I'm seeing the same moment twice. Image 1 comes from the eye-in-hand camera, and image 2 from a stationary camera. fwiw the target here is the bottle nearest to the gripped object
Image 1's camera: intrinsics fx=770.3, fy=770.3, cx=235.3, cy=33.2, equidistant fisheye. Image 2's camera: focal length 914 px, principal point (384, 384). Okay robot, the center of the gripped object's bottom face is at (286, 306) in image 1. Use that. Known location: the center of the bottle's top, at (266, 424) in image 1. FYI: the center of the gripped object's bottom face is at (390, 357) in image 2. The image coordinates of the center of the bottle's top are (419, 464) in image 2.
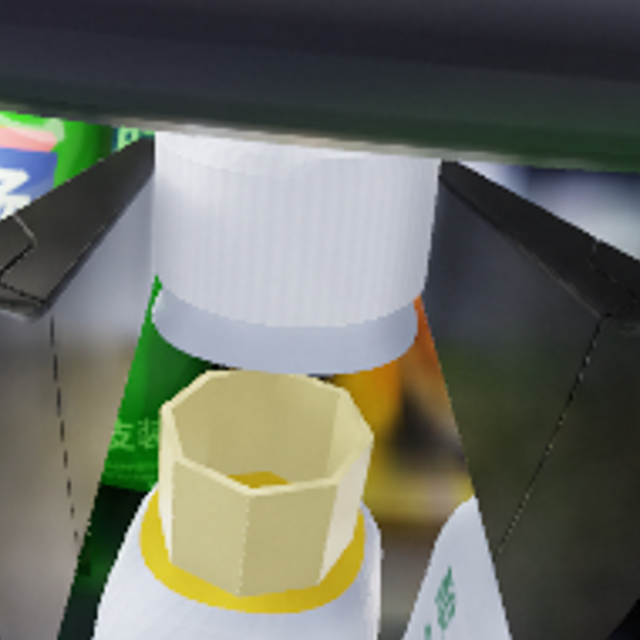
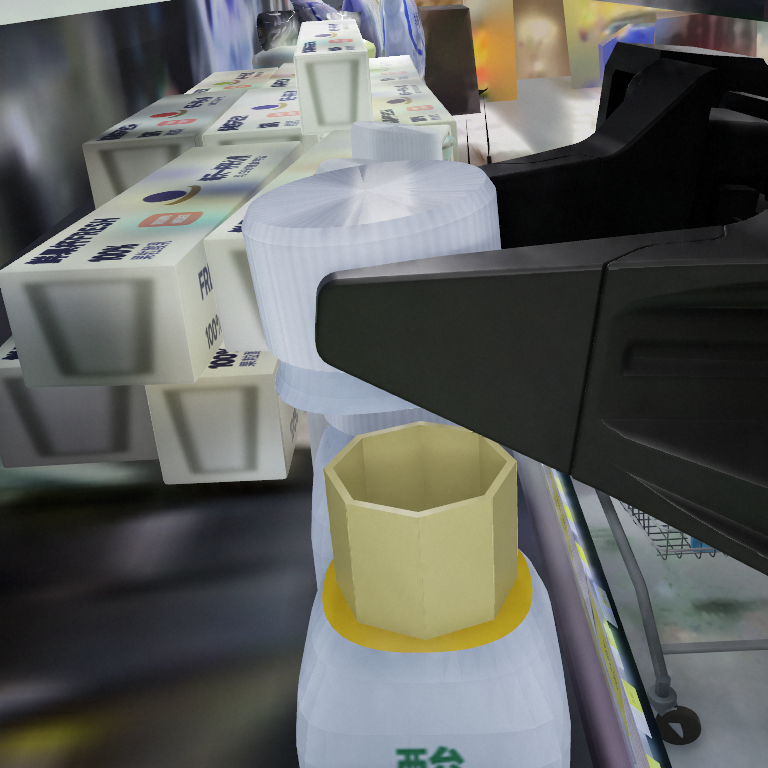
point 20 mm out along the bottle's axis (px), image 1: (278, 310)
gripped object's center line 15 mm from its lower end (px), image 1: (294, 205)
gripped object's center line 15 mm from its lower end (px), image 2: (377, 266)
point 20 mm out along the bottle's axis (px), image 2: (412, 351)
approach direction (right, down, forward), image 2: [0.07, 0.91, 0.41]
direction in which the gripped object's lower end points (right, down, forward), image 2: [0.14, 0.89, 0.43]
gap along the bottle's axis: 19 mm
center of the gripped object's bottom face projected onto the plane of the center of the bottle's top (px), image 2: (398, 463)
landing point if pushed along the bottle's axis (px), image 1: (275, 411)
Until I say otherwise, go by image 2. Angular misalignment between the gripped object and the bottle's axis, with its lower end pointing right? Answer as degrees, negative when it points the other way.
4.0
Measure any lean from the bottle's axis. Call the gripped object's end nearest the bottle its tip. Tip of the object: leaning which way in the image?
Right
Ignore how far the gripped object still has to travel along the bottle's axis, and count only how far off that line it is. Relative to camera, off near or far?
Far
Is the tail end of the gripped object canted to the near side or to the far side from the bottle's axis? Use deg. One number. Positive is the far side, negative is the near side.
-1.4
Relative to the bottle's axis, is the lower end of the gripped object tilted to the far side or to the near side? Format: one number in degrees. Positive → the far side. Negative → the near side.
1.4
